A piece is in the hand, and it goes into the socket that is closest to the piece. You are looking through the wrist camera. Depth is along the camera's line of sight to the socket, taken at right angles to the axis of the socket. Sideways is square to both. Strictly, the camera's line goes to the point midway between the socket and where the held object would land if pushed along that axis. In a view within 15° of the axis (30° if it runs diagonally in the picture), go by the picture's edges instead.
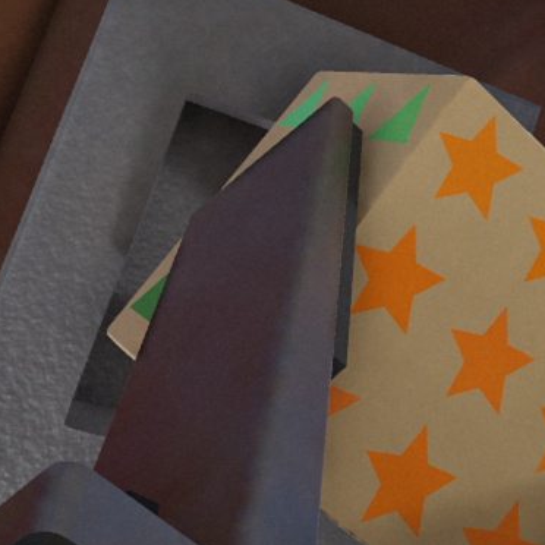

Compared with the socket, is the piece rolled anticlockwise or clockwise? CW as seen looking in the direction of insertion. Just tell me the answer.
clockwise
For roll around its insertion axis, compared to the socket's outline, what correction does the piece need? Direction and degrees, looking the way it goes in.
Counterclockwise 21°
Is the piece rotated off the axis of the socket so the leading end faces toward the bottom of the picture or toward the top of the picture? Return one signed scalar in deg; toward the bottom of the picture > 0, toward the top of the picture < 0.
0
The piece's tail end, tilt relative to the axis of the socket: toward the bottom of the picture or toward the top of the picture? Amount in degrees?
0°
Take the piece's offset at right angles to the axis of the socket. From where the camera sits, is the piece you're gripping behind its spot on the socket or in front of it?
Behind
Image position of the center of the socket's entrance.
(280, 298)
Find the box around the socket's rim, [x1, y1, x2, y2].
[61, 90, 463, 494]
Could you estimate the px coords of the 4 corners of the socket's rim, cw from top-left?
(189, 90), (463, 191), (366, 494), (61, 427)
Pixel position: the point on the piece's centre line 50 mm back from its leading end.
(471, 353)
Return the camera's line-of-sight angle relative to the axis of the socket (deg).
23°
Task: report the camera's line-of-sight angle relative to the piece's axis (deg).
25°
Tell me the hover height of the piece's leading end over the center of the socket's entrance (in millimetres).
14 mm
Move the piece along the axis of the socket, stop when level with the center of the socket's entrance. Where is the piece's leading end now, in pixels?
(302, 279)
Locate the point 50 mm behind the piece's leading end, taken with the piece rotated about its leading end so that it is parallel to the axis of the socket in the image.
(473, 353)
